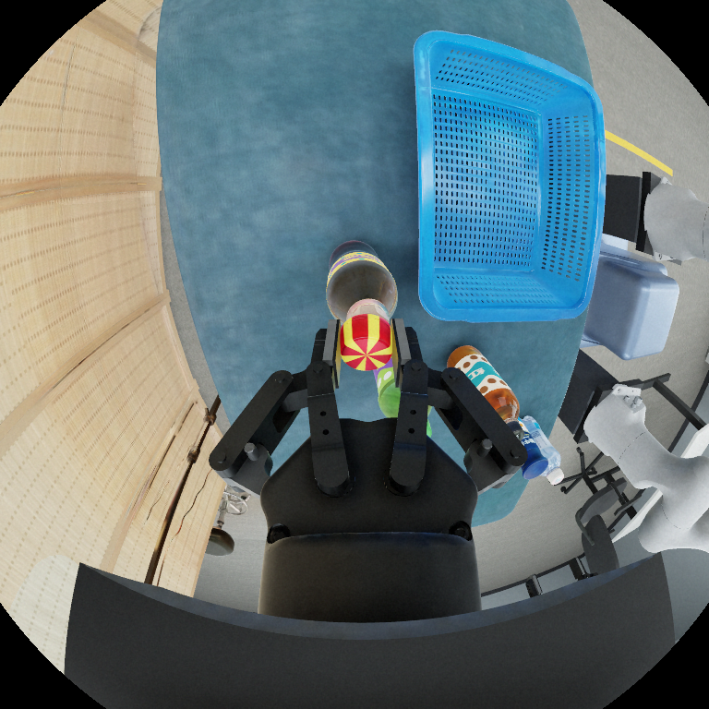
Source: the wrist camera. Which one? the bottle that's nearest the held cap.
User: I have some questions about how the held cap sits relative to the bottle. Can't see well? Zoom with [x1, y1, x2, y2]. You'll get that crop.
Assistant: [310, 300, 410, 400]
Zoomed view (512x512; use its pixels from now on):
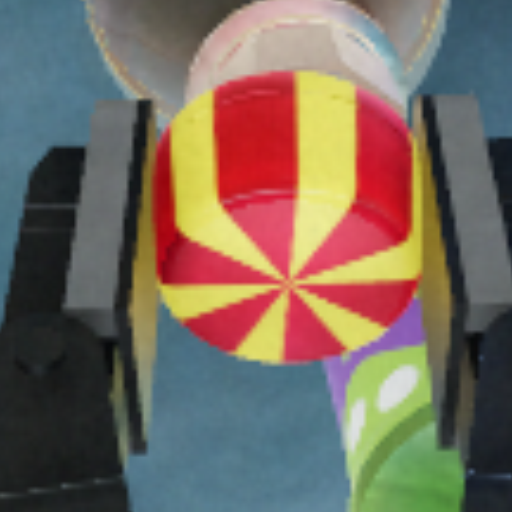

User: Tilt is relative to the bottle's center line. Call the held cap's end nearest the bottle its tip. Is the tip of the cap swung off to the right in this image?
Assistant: Yes.

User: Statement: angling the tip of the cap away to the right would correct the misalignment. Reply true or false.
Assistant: false

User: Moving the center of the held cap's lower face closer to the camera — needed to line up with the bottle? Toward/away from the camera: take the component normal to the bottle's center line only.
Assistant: no

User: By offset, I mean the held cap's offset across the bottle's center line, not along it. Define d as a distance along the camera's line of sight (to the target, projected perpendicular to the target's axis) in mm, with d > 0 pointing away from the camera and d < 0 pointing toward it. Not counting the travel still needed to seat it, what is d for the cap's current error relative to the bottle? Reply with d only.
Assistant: -3.0

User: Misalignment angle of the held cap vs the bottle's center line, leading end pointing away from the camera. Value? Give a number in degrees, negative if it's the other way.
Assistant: -17

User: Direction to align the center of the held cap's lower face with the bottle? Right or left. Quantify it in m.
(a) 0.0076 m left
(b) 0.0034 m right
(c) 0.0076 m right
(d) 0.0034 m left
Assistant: b

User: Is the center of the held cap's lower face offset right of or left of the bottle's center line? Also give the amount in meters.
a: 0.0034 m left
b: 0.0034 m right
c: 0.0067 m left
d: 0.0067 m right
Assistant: a
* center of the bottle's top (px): (311, 157)
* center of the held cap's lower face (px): (286, 173)
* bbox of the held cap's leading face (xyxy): [153, 68, 419, 266]
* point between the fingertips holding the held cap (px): (286, 190)
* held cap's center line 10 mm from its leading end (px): (288, 232)
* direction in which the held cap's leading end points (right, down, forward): [0.01, -0.73, 0.69]
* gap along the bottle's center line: 0.0093 m
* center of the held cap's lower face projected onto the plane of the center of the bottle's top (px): (280, 142)
